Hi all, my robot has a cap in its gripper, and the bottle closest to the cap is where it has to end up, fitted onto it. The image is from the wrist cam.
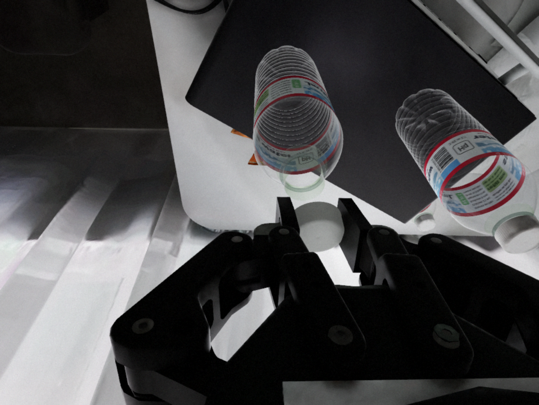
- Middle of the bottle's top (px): (302, 174)
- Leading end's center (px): (314, 220)
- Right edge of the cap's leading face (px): (341, 215)
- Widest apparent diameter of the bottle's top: 47 px
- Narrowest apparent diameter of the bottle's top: 38 px
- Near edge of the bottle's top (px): (299, 154)
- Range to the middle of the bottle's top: 19.8 cm
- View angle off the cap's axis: 50 deg
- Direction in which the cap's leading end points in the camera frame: [-0.04, -0.71, 0.70]
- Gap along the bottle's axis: 3.96 cm
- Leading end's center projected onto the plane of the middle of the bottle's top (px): (306, 176)
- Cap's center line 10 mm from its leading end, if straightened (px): (317, 234)
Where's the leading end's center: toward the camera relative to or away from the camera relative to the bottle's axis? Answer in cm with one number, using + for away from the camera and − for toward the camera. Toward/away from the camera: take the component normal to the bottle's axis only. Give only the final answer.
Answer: 0.18
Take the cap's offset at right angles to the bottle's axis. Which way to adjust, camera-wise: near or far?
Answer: Near.
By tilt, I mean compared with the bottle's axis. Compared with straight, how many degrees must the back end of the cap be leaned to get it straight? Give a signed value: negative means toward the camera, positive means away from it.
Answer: -6°
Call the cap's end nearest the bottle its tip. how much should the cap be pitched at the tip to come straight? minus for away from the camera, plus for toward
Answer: -6°
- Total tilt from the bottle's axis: 6 deg
